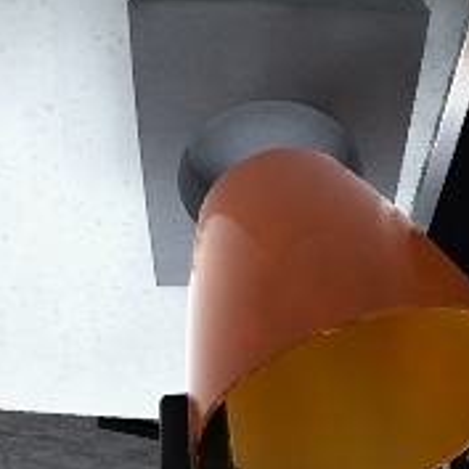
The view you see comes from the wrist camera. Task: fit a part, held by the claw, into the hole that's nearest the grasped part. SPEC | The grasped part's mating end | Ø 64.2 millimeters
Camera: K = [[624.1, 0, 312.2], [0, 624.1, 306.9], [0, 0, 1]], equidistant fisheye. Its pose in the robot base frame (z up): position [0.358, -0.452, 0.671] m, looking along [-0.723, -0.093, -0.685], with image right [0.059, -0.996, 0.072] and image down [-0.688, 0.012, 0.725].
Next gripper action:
Swing the part's tail end 13° left, pivoting on its leading end. Move the part 2.1 mm left and 8.4 mm away from the camera. Then guide it straight in.
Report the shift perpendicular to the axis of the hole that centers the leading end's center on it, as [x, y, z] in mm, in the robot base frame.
[-8.5, 1.6, 0.0]
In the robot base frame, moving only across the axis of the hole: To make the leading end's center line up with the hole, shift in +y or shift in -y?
+y
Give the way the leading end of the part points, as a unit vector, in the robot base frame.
[-0.01, 0.22, -0.98]
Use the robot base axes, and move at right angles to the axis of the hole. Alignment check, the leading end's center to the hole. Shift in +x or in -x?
-x
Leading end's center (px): x=278, y=215
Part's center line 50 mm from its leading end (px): x=328, y=335
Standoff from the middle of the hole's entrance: 29.4 mm
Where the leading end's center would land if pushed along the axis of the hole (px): x=276, y=163
